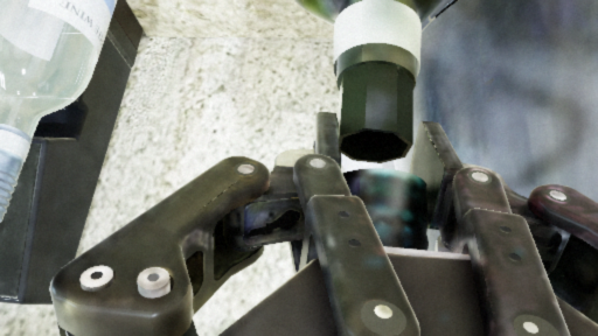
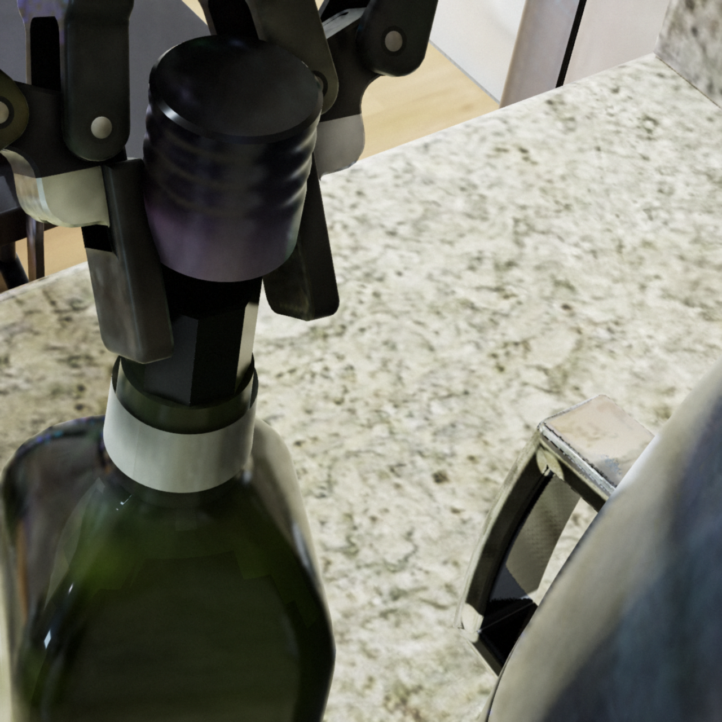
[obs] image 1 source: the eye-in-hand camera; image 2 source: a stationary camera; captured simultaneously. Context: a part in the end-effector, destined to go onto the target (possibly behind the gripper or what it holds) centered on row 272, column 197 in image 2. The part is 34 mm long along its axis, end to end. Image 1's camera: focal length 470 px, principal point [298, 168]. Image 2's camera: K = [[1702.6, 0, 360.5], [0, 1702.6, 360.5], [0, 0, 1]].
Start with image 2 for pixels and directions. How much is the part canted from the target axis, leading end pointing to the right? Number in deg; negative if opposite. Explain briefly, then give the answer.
Leading end at [216, 225]
30 mm back along its center line: [234, 101]
If it were straight, that would be at [230, 100]
The difference has a component of 3.7 px to the right
At about 5.64 px/mm, that's 3.7 / 5.64 = 0.7 mm
Its back end leans asin(0.7 / 30) = 1° that way, so its leading end points to the left
So: -1
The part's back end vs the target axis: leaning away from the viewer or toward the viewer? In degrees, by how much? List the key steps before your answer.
Leading end at [216, 225]
30 mm back along its center line: [234, 101]
If it were straight, that would be at [230, 100]
The difference has a component of 0.2 px toward the viewer
At about 3.46 px/mm, that's 0.2 / 3.46 = 0.1 mm
Its back end leans asin(0.1 / 30) = 0° that way
So: 0°
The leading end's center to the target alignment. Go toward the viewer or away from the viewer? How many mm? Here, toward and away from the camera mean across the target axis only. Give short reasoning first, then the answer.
Image 2: leading end at [216, 225], target at [197, 272]
Image 1: leading end at [377, 187], target at [373, 147]
Let g be the gap along the axis, d the offset away from image 2's camera, and s the offset to the right in image 2
s ≈ 2.8 mm
In image 2 it looks 9.3 mm out along the axis: 0.73 g + 0.69 d = 9.3
In image 1 it looks 13.0 mm out along the axis: 0.89 g - 0.36 d + 0.28 s = 13.0
Solving: g = 13.4 mm, d = -0.7 mm
So: 0.7 mm away
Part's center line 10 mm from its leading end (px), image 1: [377, 216]
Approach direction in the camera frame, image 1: [0.10, -0.91, 0.41]
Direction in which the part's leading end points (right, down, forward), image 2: [-0.16, 0.68, 0.71]
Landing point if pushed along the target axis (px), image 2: [211, 276]
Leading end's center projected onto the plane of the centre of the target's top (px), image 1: [378, 150]
